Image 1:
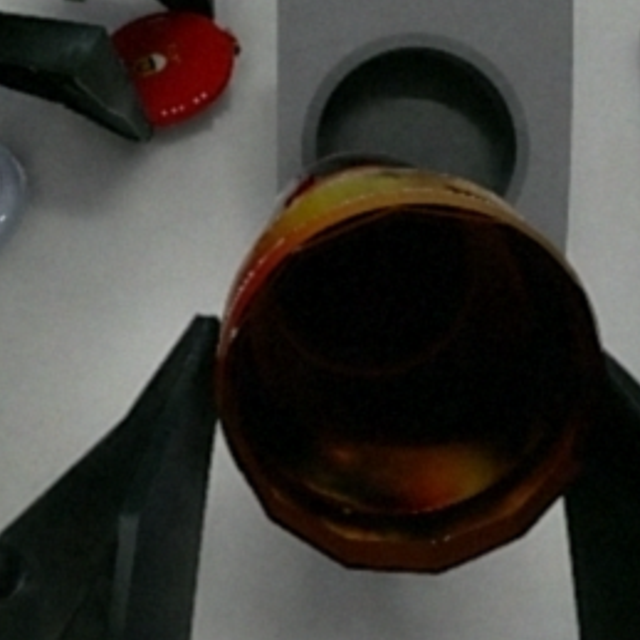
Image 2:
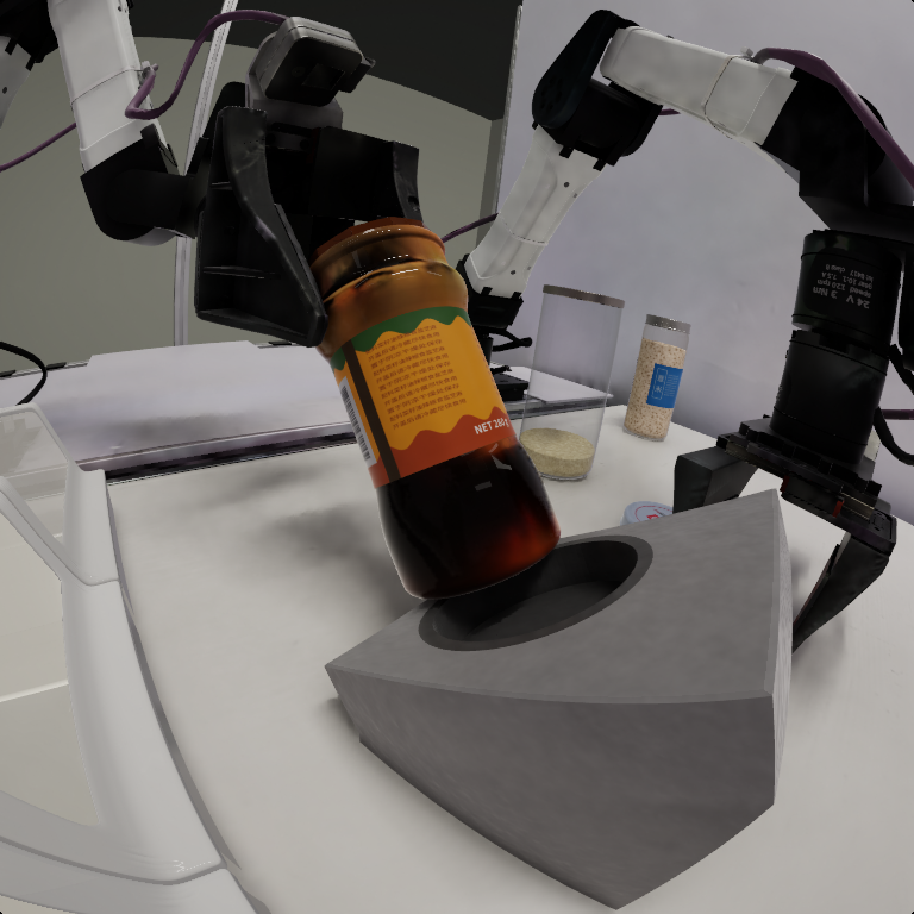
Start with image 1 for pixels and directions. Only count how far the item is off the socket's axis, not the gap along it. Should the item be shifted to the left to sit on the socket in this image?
No
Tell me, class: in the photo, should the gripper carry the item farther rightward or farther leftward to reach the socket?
It should carry it farther rightward.
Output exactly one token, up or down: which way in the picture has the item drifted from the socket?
down
